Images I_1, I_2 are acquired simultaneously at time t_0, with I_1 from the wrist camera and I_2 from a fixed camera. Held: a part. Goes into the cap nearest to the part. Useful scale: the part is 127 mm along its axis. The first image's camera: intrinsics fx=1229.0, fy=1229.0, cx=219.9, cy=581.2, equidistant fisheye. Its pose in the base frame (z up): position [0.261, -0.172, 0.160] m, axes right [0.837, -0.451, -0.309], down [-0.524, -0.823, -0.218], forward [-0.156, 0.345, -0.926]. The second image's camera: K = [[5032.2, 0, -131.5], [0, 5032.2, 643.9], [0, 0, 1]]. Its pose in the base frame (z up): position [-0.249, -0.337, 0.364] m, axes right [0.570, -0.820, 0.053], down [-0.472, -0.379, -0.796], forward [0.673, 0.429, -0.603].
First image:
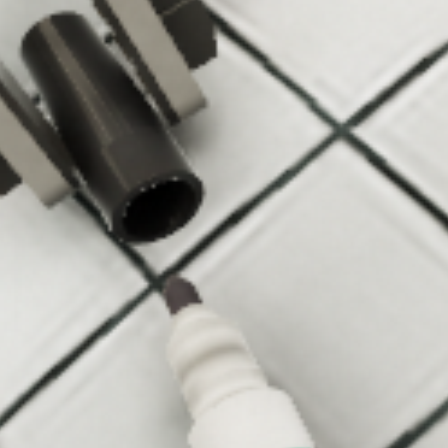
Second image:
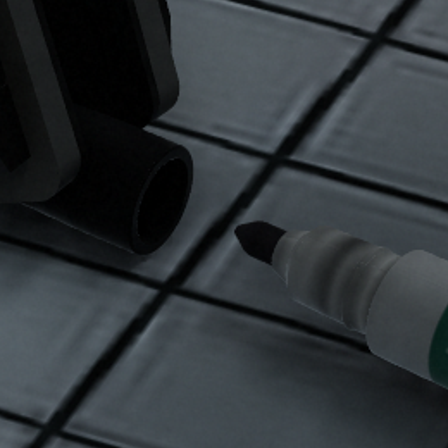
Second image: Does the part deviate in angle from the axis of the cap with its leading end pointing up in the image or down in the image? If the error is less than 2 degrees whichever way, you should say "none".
none
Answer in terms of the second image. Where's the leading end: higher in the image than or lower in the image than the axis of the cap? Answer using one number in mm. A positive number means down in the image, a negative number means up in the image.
-0.4
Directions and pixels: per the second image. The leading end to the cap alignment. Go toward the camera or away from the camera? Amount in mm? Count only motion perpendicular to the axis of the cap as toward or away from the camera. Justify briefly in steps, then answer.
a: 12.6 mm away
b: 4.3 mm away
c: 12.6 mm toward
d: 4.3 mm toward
The second image: leading end at (236, 229), cap at (162, 201)
The first image: leading end at (171, 276), cap at (159, 209)
Let g be the gap along the axis, d the offset away from the second image's camera, and s the offset downward in the second image
s ≈ -0.4 mm
In the second image it looks 10.4 mm out along the axis: 0.91 g + 0.42 d = 10.4
In the first image it looks -3.4 mm across the axis (right is positive): 0.84 d - 0.54 s = -3.4
Solving: g = 13.4 mm, d = -4.3 mm
=> b
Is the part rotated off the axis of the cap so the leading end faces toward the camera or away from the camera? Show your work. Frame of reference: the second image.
If it were straight, the part would be seen about 66° from end-on
It's seen about 62° from end-on
Its tail end leans 66 - 62 = 4° toward the camera, so its leading end points away from the camera
=> Away
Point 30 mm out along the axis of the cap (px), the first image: (247, 356)
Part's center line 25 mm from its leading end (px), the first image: (236, 414)
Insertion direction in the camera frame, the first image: [-0.44, -0.83, 0.34]
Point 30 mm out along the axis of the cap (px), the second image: (354, 281)
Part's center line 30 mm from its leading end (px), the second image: (424, 313)
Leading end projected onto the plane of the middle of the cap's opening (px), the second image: (151, 193)
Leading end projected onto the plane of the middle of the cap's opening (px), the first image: (134, 212)
